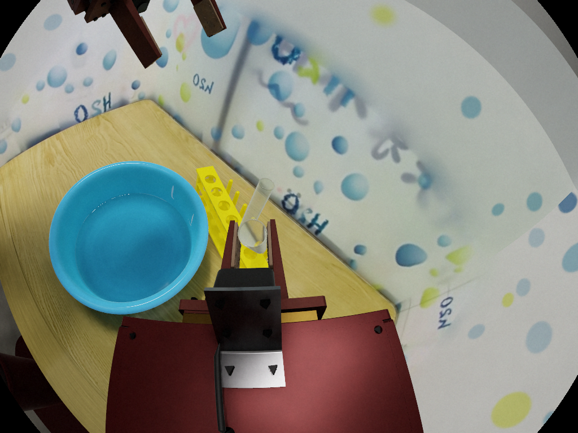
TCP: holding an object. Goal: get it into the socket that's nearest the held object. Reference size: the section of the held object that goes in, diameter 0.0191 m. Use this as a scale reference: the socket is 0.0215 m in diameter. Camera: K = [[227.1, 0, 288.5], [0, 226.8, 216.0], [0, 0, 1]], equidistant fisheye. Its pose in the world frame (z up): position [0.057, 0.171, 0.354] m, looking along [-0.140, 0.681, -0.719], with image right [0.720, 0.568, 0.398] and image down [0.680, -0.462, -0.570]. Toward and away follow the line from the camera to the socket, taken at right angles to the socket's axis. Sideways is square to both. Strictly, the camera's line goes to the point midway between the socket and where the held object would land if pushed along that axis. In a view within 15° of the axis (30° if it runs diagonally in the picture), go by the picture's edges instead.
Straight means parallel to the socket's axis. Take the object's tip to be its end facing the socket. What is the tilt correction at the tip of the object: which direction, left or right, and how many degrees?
Left, 3°
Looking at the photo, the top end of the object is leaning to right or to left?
left
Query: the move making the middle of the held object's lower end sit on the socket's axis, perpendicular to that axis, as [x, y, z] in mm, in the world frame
[-4.3, -13.6, 0.0]
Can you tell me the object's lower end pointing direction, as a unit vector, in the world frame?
[-0.09, 0.52, -0.85]
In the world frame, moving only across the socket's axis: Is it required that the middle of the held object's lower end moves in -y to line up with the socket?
yes
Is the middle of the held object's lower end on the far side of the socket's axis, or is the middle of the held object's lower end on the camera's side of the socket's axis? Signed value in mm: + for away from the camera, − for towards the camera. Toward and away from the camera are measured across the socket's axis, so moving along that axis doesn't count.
11.9
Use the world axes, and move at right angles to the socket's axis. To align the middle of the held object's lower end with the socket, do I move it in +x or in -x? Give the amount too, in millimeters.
-x, 4.3 mm
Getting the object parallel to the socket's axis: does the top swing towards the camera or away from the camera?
away
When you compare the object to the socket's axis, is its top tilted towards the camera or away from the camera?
towards
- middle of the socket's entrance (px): (250, 253)
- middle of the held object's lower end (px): (259, 247)
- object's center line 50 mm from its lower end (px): (258, 245)
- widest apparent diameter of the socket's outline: 14 px
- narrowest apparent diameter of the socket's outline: 12 px
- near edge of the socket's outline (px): (247, 258)
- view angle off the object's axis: 3 degrees
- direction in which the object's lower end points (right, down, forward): [-0.10, 0.18, 0.98]
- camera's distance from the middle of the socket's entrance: 35.1 cm
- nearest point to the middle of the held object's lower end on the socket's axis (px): (252, 250)
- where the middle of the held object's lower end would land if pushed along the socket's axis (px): (258, 250)
